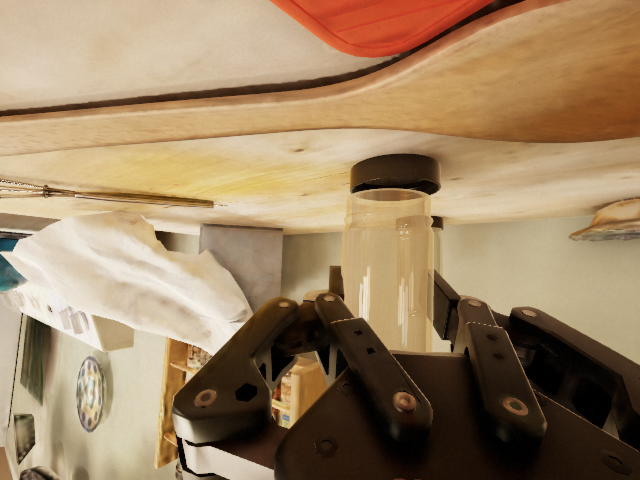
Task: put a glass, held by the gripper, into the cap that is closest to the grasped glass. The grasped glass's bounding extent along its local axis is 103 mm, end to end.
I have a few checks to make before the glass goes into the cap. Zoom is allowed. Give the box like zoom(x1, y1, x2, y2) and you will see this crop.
zoom(260, 140, 500, 380)
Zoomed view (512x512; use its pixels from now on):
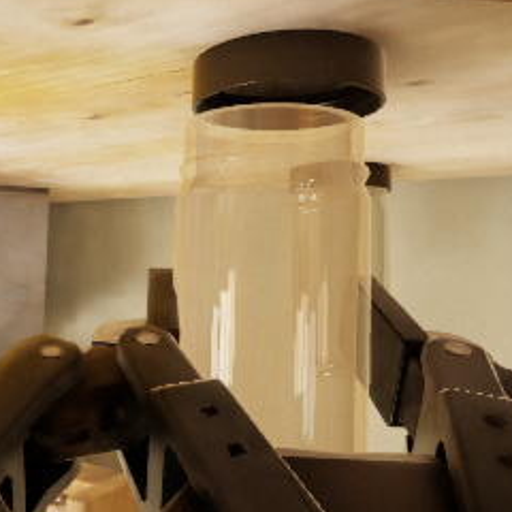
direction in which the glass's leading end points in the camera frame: [0.05, -0.99, 0.09]
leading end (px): (272, 127)
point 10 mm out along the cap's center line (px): (285, 146)
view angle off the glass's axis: 76°
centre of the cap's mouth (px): (285, 108)

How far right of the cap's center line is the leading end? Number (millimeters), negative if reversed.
-3.3
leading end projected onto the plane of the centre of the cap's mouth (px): (272, 104)

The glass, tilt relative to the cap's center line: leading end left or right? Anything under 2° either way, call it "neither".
neither

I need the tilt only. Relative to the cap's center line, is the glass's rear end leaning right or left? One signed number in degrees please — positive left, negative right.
1
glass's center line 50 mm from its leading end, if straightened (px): (272, 323)
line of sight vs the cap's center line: 75°
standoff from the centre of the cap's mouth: 5.9 mm
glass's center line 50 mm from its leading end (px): (267, 323)
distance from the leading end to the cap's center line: 5.6 mm
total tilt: 1°
